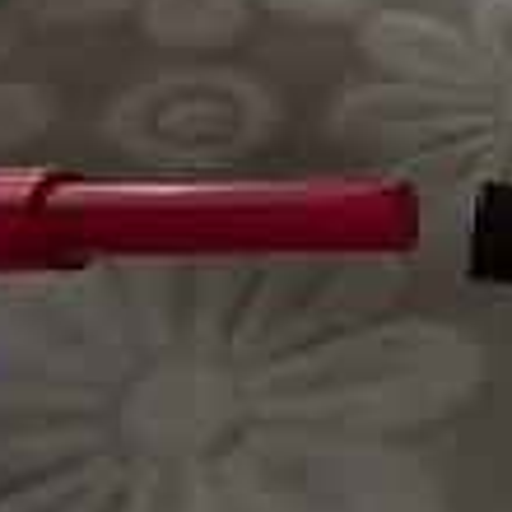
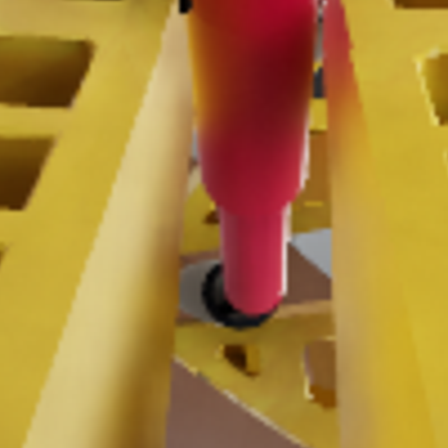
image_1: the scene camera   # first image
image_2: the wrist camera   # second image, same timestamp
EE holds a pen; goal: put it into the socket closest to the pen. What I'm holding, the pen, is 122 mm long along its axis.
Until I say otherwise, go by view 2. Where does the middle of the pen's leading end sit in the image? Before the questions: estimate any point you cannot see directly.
(254, 287)
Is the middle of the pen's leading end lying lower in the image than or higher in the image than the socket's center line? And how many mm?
higher, 0.7 mm
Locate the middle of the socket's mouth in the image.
(242, 292)
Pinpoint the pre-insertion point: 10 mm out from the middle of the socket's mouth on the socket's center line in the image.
(256, 292)
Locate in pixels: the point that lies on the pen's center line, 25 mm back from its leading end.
(253, 210)
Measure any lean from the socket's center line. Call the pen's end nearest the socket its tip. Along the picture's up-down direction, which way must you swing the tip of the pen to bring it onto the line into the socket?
Upward
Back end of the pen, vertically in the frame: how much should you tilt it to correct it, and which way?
20°, down
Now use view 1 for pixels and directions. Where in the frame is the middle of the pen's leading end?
(406, 217)
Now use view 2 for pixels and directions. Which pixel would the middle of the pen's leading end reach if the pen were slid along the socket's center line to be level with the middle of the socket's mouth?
(244, 287)
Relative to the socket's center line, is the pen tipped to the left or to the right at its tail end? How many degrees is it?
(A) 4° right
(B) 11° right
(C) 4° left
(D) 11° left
D
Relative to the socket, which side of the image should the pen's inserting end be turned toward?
Left
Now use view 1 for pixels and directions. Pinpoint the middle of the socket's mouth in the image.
(474, 230)
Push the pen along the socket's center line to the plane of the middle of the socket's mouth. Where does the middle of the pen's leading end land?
(474, 226)
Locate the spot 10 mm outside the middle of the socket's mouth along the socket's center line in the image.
(370, 216)
